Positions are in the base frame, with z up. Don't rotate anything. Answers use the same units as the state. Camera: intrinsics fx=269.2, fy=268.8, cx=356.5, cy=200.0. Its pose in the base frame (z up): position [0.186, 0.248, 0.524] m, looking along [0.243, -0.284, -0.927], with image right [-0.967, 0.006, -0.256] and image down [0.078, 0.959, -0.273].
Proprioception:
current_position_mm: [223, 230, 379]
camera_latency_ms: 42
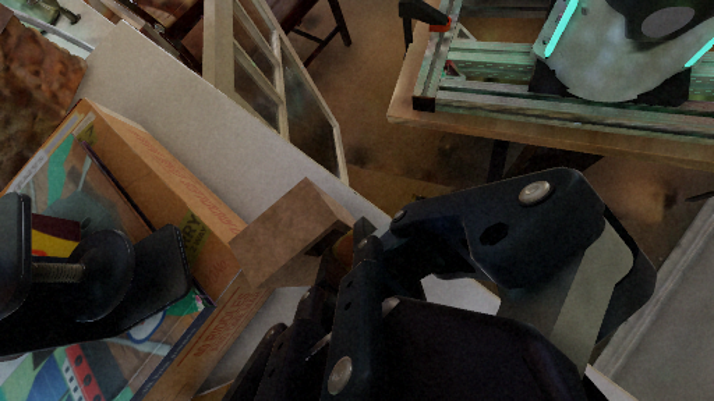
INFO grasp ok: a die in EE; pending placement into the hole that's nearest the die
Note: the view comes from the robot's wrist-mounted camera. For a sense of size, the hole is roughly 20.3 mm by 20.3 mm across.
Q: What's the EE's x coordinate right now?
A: 223 mm

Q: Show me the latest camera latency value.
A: 42 ms
